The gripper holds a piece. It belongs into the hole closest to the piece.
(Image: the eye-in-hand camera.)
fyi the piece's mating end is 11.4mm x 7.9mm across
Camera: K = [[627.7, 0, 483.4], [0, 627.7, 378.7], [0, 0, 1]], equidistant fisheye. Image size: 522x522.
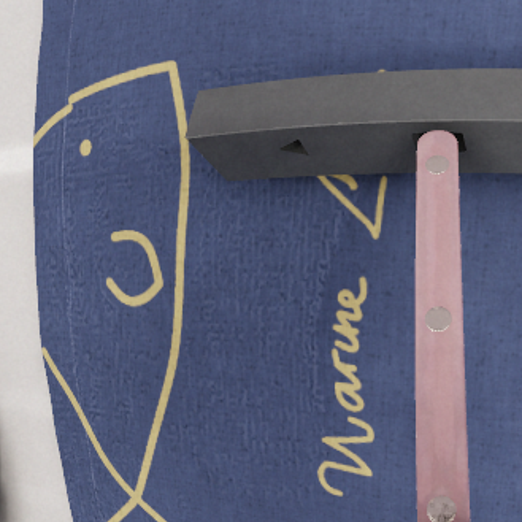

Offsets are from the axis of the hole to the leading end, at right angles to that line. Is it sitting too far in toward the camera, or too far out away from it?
Too far in toward the camera
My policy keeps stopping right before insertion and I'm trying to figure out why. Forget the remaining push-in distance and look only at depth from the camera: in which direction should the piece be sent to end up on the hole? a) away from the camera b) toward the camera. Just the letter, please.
a
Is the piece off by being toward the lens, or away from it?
Toward the lens, 8 mm.
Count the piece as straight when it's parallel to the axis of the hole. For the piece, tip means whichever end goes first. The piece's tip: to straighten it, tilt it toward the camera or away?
Toward, by 9°.
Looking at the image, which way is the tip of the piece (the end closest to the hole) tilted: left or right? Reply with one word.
left
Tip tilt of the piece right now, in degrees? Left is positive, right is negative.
+4°
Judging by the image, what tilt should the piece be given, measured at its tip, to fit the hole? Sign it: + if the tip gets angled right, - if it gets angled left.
4°
